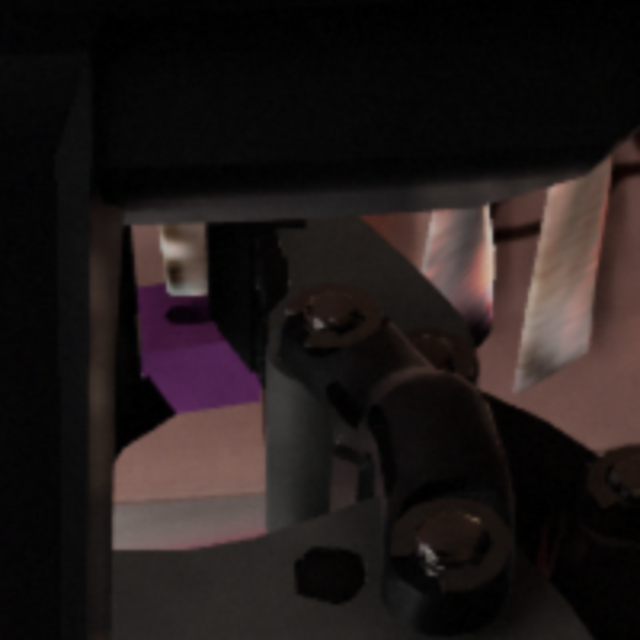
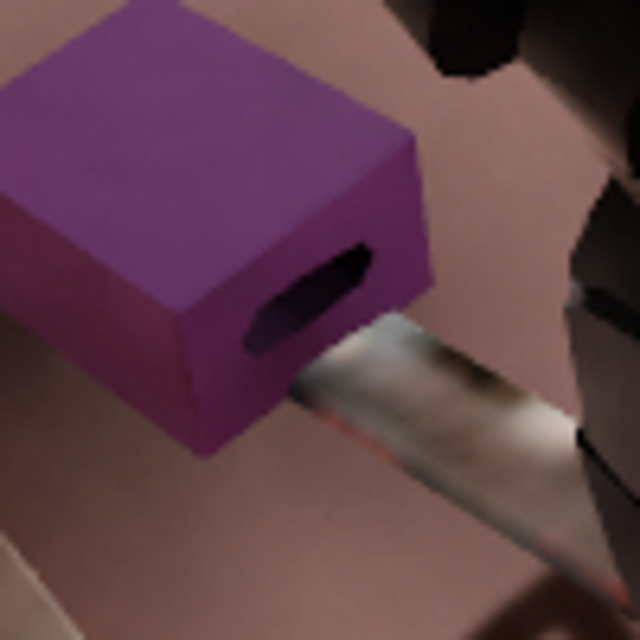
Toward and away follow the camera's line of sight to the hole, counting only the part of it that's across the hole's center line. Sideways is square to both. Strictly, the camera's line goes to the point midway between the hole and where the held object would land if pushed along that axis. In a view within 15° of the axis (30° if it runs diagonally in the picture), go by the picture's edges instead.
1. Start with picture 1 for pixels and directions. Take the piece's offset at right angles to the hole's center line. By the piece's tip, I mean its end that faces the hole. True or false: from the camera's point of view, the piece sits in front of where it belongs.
False
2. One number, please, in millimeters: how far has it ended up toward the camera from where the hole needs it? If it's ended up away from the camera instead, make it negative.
-2.7 mm
